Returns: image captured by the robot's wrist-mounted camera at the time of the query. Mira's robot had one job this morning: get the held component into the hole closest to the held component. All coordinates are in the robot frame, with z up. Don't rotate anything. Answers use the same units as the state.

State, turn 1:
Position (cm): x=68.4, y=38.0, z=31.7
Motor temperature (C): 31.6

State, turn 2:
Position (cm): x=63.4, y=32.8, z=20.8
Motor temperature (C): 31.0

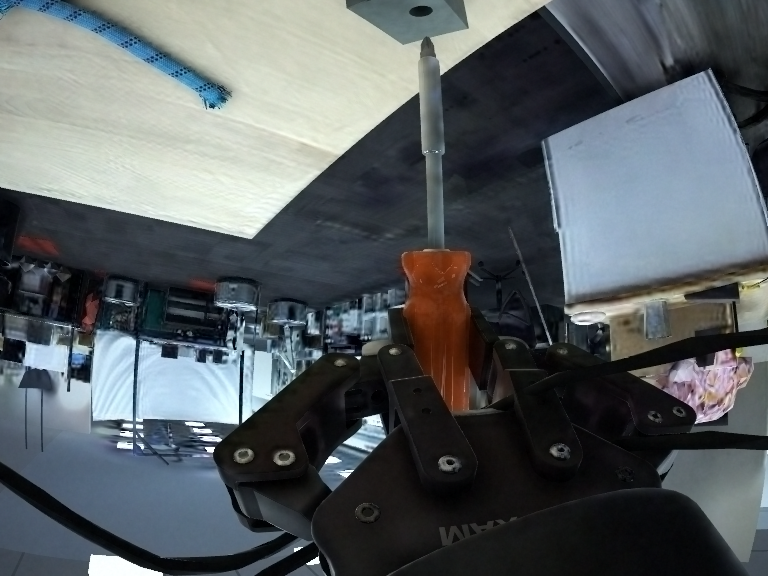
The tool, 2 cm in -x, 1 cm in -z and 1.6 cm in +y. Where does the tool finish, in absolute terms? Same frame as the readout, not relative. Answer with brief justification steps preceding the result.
Now at x=63.4, y=32.8, z=20.8
Move by x=-2.0, y=1.6, z=-1.0
x: 63.4 - 2.0 = 61.4
y: 32.8 + 1.6 = 34.4
z: 20.8 - 1.0 = 19.8
So: x=61.4, y=34.4, z=19.8
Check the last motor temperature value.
31.0 C
